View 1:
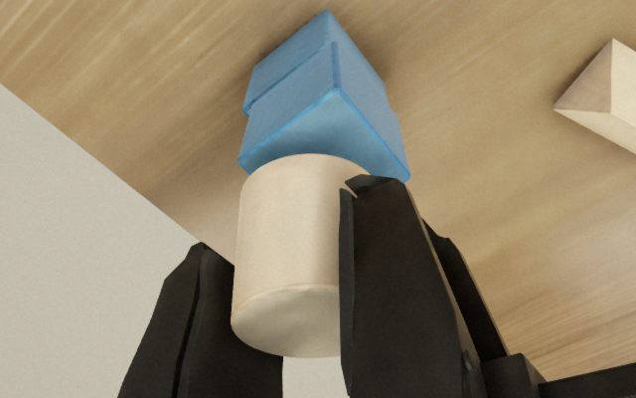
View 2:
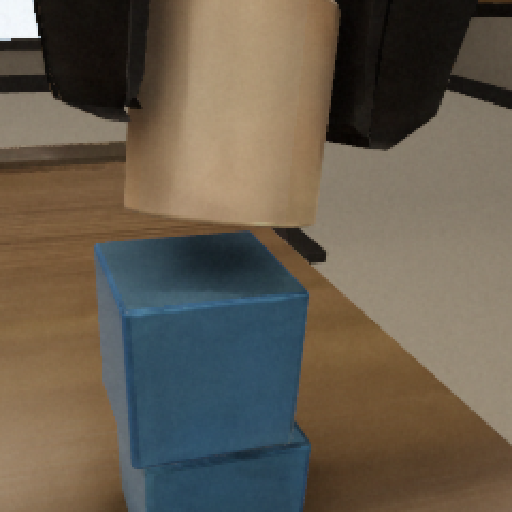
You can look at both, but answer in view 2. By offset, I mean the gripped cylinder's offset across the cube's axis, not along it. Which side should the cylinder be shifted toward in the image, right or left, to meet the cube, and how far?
Left, 4 mm

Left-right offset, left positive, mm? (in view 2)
-4 mm

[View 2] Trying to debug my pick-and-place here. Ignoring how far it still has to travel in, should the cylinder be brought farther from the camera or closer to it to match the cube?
Closer

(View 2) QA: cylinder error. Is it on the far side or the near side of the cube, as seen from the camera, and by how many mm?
Far side, 1 mm

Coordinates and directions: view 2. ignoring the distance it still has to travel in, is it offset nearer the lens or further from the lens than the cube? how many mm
further from the lens, 1 mm

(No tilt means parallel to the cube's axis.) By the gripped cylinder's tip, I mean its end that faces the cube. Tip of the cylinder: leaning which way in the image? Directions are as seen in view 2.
Left

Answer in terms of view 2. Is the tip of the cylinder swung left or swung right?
It's swung left.

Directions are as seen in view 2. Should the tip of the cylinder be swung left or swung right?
It should be swung right.

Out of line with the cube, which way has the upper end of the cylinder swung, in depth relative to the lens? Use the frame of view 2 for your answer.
Away from the lens

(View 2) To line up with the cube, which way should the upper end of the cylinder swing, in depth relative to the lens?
Toward the lens
